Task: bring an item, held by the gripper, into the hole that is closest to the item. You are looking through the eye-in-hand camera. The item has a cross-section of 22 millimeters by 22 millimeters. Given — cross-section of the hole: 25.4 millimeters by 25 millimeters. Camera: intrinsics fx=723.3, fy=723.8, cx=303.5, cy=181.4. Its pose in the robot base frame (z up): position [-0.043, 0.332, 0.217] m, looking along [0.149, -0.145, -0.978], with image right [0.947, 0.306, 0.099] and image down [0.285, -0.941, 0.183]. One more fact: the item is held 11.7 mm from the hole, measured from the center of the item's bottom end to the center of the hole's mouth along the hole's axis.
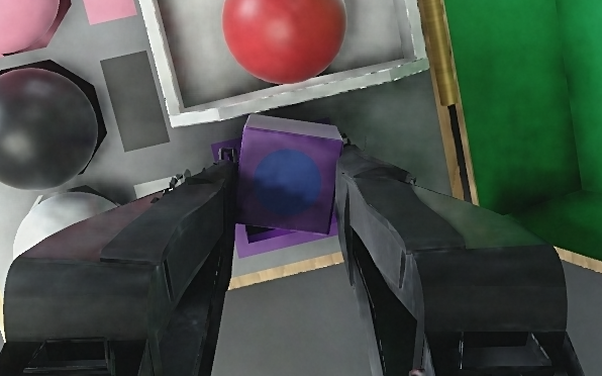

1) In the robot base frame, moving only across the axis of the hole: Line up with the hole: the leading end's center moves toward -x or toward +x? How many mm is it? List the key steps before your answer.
Move to the right ≈ -0.3 mm, along [0.95, 0.31, 0.00]
Move toward the bottom of the picture ≈ 8.9 mm, along [0.31, -0.95, 0.00]
x: -0.3 × 0.95 + 8.9 × 0.31 = 2.5 mm
So: 2.5 mm +x

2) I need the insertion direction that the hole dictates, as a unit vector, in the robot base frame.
[0.00, 0.00, -1.00]

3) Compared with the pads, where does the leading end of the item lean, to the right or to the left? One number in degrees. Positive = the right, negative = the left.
0

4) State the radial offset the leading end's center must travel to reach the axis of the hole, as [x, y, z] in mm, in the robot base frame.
[2.5, -8.6, 0.0]

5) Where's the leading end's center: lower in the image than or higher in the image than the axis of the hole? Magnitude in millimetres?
8.9 mm higher

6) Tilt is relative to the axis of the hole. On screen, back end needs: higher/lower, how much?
Higher, 2°

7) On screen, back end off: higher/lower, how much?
Lower, 2°

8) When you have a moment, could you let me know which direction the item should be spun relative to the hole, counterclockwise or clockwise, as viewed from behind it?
Counterclockwise

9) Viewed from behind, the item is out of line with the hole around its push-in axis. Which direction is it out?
Clockwise

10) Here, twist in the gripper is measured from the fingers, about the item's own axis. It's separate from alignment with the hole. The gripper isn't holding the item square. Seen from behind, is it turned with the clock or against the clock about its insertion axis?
It's turned with the clock.

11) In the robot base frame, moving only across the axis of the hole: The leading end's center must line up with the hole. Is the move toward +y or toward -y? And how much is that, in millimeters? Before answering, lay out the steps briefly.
Move to the right ≈ -0.3 mm, along [0.95, 0.31, 0.00]
Move toward the bottom of the picture ≈ 8.9 mm, along [0.31, -0.95, 0.00]
y: -0.3 × 0.31 + 8.9 × -0.95 = -8.5 mm
So: 8.5 mm -y

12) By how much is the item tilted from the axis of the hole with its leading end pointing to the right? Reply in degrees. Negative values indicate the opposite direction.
5

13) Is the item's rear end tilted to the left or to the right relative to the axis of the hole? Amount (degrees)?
5° left

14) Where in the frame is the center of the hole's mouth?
(283, 189)

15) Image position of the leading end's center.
(287, 162)

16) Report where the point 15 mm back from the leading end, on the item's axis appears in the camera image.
(287, 175)

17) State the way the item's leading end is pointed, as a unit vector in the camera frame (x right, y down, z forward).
[-0.02, -0.22, 0.97]

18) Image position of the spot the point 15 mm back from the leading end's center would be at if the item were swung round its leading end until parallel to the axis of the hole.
(292, 173)

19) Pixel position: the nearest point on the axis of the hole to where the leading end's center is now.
(286, 198)

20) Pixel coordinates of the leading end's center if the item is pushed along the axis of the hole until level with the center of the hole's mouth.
(284, 155)
